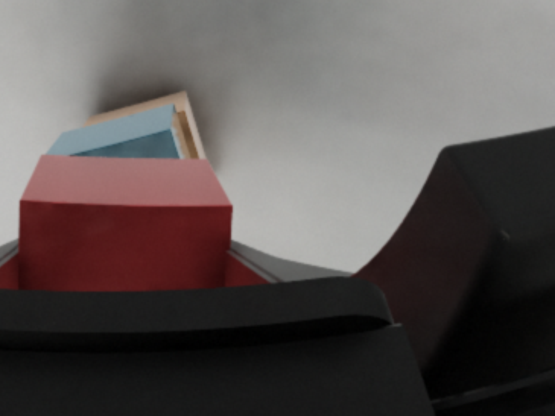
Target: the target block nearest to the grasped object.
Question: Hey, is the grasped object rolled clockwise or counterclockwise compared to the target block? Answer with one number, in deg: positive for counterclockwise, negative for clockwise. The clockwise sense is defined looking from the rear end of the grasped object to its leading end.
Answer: -18
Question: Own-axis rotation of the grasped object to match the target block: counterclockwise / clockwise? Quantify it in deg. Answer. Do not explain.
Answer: Counterclockwise, 18°
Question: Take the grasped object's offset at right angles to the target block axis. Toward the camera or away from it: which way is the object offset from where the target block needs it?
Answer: Toward
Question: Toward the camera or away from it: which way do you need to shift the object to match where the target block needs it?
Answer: Away
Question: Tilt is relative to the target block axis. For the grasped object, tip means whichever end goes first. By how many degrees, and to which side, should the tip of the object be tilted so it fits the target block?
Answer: 5° to the right
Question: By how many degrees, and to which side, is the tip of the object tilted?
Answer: 5° to the left
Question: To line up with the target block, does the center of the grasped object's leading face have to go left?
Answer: Yes
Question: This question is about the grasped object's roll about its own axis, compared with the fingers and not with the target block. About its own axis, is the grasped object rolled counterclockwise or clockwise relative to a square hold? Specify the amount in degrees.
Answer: Clockwise, 2°
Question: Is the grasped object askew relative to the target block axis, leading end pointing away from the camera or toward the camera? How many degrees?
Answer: Away, 3°
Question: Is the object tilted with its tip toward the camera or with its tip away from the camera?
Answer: It's tilted 3° with its tip away from the camera.
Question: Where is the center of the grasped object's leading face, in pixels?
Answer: (121, 233)
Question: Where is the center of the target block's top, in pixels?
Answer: (123, 208)
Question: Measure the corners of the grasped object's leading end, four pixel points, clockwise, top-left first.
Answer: (40, 153), (207, 158), (199, 304), (38, 300)
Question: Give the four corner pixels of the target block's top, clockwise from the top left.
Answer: (37, 161), (170, 128), (209, 250), (77, 280)
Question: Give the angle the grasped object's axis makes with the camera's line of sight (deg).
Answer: 20°
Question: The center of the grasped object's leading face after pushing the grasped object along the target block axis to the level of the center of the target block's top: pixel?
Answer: (132, 191)
